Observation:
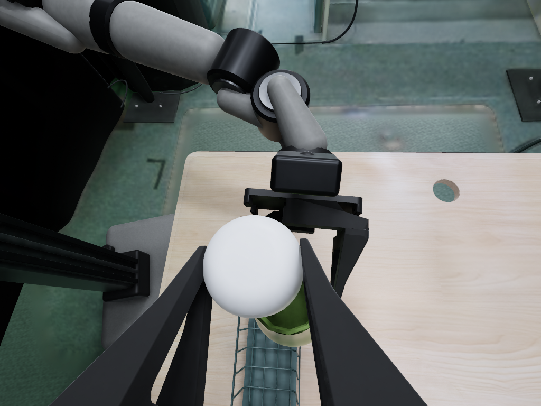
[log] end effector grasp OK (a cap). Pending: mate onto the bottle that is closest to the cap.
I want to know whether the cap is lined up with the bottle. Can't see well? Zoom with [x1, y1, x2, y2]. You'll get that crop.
[160, 140, 400, 380]
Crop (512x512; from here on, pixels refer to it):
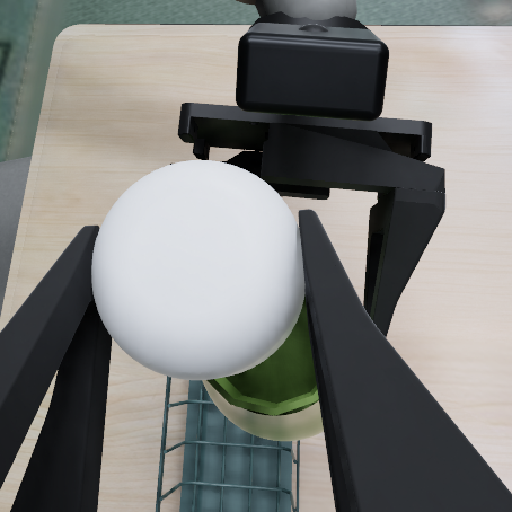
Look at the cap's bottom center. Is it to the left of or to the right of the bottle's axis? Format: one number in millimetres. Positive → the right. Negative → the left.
-12.7
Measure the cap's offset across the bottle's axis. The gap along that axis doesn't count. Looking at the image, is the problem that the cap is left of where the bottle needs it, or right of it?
It's left of it.
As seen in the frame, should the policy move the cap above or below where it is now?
Below
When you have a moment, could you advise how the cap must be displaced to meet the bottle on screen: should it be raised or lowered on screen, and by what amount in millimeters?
Lowered, 10.6 mm
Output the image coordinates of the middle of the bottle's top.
(268, 325)
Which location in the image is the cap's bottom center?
(211, 276)
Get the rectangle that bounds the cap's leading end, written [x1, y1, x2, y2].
[119, 186, 305, 377]
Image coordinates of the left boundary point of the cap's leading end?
(119, 278)
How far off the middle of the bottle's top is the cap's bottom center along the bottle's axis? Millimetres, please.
Unclear when looking along the axis: roughly 3 to 18 mm. A look from the side would help.
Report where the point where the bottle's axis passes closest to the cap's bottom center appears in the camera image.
(267, 324)
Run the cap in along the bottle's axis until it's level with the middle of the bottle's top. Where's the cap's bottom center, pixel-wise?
(214, 279)
